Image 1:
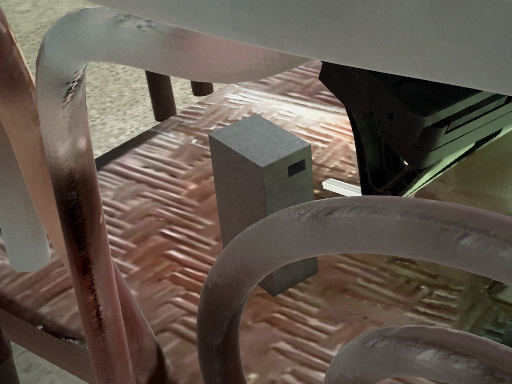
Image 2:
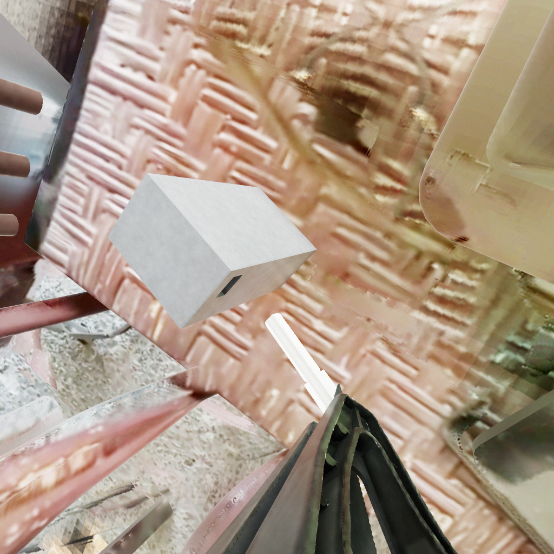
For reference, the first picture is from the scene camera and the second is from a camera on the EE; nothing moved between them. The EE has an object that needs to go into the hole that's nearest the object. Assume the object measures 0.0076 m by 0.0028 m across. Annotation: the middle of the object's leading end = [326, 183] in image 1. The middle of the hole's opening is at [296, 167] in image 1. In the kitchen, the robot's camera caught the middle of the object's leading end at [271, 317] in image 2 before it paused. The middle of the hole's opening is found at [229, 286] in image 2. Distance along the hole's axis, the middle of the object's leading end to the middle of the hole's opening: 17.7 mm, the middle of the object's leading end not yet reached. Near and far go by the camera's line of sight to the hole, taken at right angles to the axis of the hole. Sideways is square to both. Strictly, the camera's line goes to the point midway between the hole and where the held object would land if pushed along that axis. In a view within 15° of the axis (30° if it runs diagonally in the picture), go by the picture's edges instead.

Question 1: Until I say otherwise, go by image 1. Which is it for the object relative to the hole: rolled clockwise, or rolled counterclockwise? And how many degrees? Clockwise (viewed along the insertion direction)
0°
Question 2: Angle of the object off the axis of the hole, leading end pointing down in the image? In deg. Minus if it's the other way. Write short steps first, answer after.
Leading end at [326, 183]
20 mm back along its center line: [354, 192]
If it were straight, that would be at [354, 200]
The difference has a component of 6.5 px up in the image
At about 2.19 px/mm, that's 6.5 / 2.19 = 3.0 mm
Its tail end leans asin(3.0 / 20) = 9° that way, so its leading end points down in the image
Answer: 9
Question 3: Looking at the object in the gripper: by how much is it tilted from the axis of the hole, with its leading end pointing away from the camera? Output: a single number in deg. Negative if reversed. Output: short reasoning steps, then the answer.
If it were straight, the object would be seen about 50° from end-on
It's seen about 42° from end-on
Its tail end leans 50 - 42 = 8° toward the camera, so its leading end points away from the camera
Answer: 8
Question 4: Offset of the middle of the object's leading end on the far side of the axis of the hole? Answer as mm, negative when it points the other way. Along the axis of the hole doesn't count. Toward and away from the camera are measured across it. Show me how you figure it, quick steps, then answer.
Image 1: leading end at [326, 183], hole at [296, 167]
Image 2: leading end at [271, 317], hole at [229, 286]
Let g be the gap along the axis, d the offset away from image 1's camera, and s the offset downward in image 1
s ≈ -1.0 mm
In image 1 it looks 15.7 mm out along the axis: 0.74 g + 0.68 d = 15.7
In image 2 it looks 4.1 mm across the axis (right is positive): 0.97 d - 0.25 s = 4.1
Solving: g = 17.6 mm, d = 4.0 mm
Answer: 4.0
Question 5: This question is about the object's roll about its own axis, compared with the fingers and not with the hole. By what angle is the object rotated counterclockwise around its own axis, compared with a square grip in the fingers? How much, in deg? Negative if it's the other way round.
1
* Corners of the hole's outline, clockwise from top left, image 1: [287, 166], [305, 158], [305, 169], [288, 177]
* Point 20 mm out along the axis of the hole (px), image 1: [323, 184]
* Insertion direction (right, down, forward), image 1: [-0.60, -0.40, 0.69]
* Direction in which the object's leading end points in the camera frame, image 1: [-0.58, -0.22, 0.78]
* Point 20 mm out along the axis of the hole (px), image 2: [266, 330]
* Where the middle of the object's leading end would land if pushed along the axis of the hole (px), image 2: [238, 278]
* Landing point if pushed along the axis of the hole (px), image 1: [302, 168]
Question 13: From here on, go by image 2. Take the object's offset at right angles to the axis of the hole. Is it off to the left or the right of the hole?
right
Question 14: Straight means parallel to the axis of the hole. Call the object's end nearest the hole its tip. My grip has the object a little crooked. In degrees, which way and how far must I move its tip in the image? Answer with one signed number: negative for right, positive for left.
5°
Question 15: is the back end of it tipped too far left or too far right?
left
